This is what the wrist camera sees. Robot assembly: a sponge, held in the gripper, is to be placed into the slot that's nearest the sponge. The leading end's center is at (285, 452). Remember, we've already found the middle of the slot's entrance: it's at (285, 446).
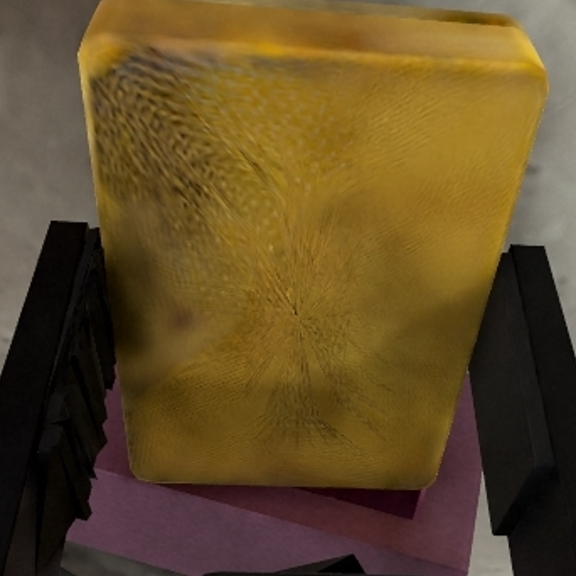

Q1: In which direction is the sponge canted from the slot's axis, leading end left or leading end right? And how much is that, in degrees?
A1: 1° right

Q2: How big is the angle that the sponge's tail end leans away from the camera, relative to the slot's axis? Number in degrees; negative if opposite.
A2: 0

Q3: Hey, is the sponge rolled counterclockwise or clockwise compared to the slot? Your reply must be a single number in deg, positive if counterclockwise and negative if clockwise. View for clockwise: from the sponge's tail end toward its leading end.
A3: 16

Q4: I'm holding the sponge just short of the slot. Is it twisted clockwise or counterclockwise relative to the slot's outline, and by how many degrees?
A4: Counterclockwise, 16 degrees.

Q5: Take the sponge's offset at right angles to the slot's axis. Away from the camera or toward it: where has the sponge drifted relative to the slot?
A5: Toward it

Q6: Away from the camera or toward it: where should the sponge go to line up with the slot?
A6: Away from it
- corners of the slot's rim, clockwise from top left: (166, 380), (433, 450), (419, 521), (130, 443)
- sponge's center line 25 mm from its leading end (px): (290, 382)
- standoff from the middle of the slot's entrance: 1.3 mm
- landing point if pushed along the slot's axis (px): (284, 456)
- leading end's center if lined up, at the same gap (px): (285, 443)
